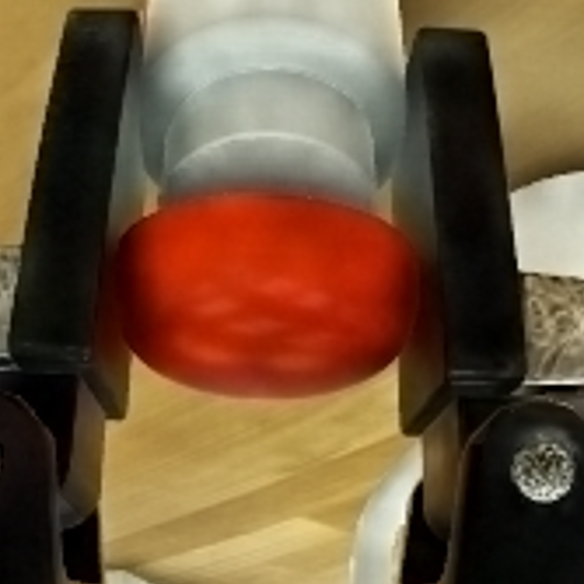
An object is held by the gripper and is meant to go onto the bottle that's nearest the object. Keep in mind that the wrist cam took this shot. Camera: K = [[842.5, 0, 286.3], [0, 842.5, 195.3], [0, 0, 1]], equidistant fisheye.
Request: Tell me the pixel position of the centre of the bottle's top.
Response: (268, 218)

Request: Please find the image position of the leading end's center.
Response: (266, 265)

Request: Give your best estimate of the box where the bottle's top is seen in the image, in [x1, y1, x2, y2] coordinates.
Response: [158, 137, 379, 285]

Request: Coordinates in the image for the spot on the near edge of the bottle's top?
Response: (269, 135)

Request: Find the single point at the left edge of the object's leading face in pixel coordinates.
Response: (116, 260)

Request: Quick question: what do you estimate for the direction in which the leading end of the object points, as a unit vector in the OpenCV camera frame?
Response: [0.02, -0.87, 0.49]

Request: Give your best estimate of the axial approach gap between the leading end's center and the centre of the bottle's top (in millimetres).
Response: 4 mm

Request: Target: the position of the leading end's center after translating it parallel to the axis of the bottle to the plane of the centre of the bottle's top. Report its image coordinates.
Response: (266, 234)

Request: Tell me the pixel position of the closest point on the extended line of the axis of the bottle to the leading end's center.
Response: (267, 250)

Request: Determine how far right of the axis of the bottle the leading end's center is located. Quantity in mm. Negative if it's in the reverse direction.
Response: 0

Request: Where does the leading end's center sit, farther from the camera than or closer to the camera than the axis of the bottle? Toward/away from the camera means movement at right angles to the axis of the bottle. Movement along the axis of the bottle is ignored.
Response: farther

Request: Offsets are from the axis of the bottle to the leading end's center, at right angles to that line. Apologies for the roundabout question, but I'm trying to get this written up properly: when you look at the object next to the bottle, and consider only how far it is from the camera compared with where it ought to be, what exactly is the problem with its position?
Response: It's too far from the camera

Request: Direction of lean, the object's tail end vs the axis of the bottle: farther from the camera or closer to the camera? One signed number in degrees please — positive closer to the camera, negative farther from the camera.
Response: -13.7

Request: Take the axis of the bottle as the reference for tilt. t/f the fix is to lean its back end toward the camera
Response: true
